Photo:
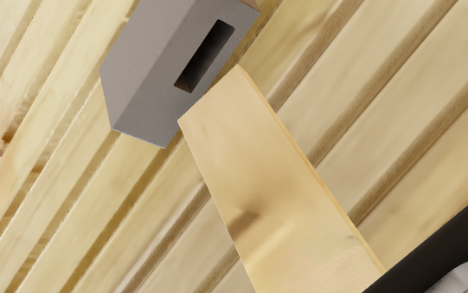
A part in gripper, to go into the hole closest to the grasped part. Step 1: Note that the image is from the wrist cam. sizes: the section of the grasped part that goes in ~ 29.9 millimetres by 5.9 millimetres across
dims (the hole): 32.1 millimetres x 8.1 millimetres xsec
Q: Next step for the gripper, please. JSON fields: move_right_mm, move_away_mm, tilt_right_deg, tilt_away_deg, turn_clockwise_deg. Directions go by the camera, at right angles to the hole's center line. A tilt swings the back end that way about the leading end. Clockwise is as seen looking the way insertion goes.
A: {"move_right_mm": 2.5, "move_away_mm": -0.5, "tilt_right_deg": -5, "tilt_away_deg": 7, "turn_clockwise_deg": -15}
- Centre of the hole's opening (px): (204, 57)
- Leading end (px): (211, 96)
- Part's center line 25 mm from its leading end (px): (231, 130)
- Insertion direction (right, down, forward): [-0.33, -0.69, 0.64]
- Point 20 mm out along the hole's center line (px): (215, 87)
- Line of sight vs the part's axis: 29°
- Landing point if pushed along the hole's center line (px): (198, 60)
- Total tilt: 9°
